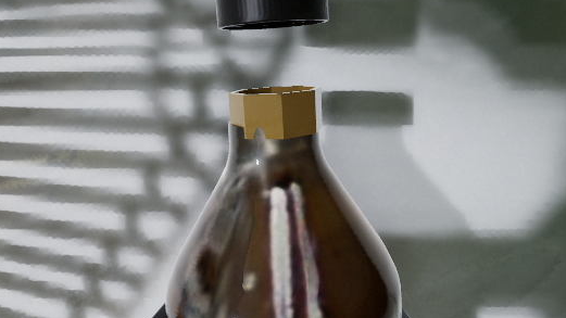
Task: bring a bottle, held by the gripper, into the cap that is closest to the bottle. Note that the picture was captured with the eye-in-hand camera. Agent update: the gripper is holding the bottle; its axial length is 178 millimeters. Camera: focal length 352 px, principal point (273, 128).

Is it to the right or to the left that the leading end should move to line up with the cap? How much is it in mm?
right, 0.6 mm
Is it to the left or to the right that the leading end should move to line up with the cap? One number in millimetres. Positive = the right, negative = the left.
0.6
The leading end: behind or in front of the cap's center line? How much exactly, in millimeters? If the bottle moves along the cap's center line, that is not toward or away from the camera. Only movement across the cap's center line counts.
Can't tell exactly from this view: probably between 12.0 mm in front and 3.0 mm behind. I'd look again from closer, or from another side.
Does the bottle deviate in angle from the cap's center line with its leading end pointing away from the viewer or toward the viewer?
away
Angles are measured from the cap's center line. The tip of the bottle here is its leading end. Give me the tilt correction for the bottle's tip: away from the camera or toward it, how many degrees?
Toward the camera, 2°
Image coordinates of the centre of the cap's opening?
(273, 24)
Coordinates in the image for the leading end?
(275, 88)
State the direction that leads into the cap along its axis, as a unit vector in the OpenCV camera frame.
[-0.06, -0.98, -0.21]
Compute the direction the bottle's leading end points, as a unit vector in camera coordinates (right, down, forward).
[-0.06, -0.98, -0.17]
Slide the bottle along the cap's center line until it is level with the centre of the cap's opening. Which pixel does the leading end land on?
(271, 23)
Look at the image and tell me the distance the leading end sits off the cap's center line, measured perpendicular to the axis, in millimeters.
3.4 mm
